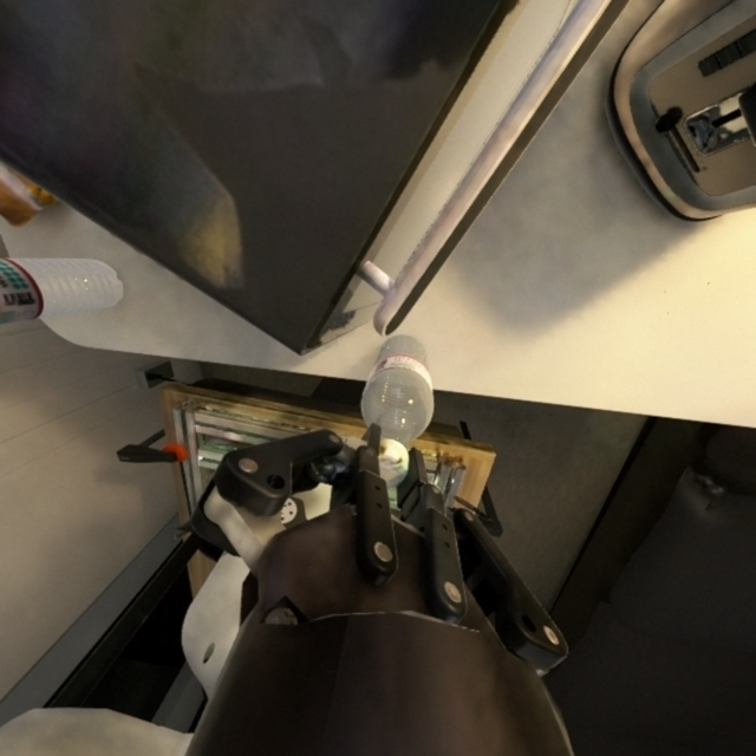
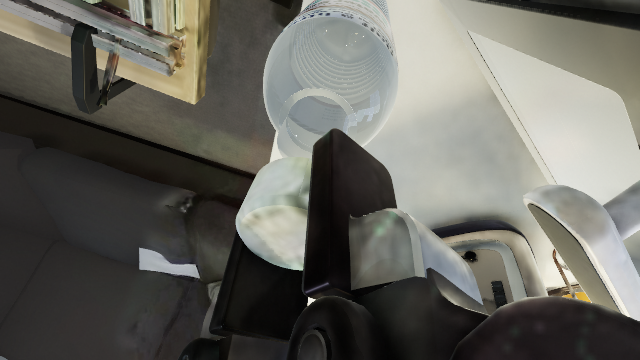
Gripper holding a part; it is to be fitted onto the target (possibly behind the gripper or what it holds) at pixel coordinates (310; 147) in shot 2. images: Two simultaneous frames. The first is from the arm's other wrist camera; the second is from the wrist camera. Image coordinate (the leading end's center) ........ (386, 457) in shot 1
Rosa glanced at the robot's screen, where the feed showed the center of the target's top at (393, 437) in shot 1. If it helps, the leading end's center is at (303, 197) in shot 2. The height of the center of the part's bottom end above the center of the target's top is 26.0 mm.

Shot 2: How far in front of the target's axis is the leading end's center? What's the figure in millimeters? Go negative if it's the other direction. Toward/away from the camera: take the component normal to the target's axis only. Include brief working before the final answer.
Shot 2: leading end at (303, 197), target at (310, 147)
Shot 1: leading end at (386, 457), target at (393, 437)
Let g be the gap along the axis, d the offset away from shot 2's camera, and s the offset to the right in shot 2
s ≈ 2.2 mm
In shot 2 it looks 13.4 mm out along the axis: 0.6 g + 0.8 d - 0.02 s = 13.4
In shot 1 it looks -2.8 mm across the axis (right is positive): 1.0 d - 0.03 s = -2.8
Solving: g = 26.1 mm, d = -2.7 mm
So: 2.7

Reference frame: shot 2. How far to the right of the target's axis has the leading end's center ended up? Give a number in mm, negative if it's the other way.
2.2
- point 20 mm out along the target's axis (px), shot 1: (391, 454)
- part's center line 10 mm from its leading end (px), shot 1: (385, 467)
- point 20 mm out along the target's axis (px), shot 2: (298, 187)
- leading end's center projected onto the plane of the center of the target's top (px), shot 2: (319, 142)
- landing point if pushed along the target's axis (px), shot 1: (389, 434)
